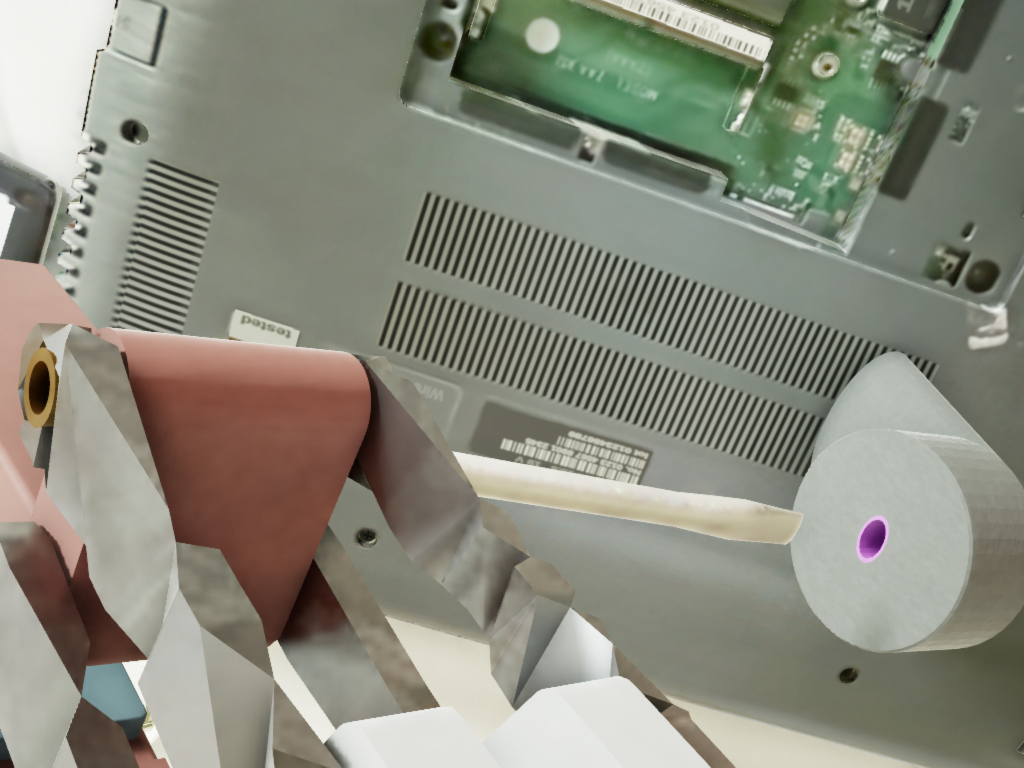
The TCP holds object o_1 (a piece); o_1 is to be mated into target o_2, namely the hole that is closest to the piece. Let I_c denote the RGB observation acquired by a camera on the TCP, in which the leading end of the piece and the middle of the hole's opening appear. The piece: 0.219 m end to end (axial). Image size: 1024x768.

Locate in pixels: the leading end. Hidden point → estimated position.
[794, 529]

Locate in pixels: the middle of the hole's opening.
[872, 539]

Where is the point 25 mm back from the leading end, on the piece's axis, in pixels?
[704, 515]

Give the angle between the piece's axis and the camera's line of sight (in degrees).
42

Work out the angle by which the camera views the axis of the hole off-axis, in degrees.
39

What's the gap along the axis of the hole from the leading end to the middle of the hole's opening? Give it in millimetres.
28 mm

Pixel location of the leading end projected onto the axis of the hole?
[783, 536]

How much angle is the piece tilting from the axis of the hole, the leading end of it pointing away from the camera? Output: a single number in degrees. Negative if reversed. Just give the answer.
1

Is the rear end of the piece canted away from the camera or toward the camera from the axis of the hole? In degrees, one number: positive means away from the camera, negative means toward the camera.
-1

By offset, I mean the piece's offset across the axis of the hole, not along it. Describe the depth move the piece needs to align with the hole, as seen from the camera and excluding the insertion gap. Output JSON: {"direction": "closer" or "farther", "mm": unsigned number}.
{"direction": "farther", "mm": 3}

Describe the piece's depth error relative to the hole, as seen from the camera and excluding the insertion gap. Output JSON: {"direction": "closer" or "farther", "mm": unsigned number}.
{"direction": "closer", "mm": 3}

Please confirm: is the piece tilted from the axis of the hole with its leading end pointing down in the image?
Yes

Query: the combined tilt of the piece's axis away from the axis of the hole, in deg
5
